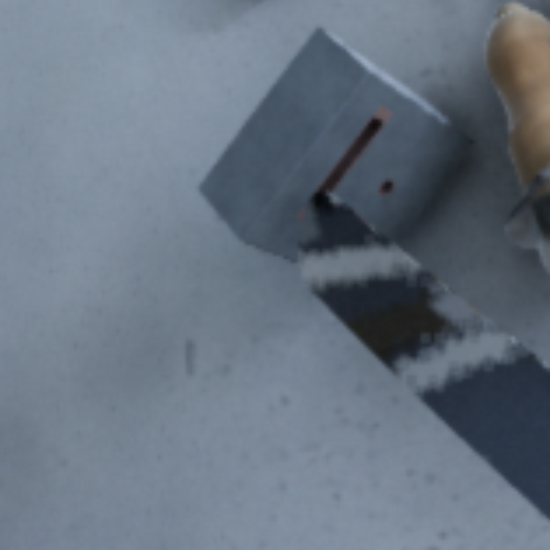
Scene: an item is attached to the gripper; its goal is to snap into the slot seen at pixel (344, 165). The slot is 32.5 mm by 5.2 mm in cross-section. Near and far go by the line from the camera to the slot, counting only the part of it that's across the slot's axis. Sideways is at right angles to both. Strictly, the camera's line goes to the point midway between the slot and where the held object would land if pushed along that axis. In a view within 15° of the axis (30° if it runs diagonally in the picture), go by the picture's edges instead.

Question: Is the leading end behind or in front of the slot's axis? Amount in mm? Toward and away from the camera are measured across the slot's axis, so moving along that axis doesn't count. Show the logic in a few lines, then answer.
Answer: Leading end at (301, 225), slot at (344, 165)
Gap along the axis ≈ 7.6 mm
Pushed straight in, it lands at (287, 209)
Its miss has a component of 8.7 px toward the viewer
Scale that way ≈ 2.29 px/mm
Offset = 8.7 / 2.29 = 3.8 mm
Answer: In front, 3.8 mm
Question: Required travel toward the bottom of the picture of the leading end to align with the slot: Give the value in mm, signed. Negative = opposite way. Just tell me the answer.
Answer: -19.9
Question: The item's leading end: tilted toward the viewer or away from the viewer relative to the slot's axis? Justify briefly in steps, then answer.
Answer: If it were straight, the item would be seen about 51° from end-on
It's seen about 38° from end-on
Its back end leans 51 - 38 = 13° toward the viewer, so its leading end points away from the viewer
Answer: Away
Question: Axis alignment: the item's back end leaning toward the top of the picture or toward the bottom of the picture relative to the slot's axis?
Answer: Up
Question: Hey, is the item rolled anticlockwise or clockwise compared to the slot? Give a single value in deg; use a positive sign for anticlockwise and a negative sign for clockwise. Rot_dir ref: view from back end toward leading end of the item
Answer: 25
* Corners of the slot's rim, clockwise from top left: (374, 116), (384, 122), (315, 213), (304, 208)
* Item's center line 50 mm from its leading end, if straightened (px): (412, 342)
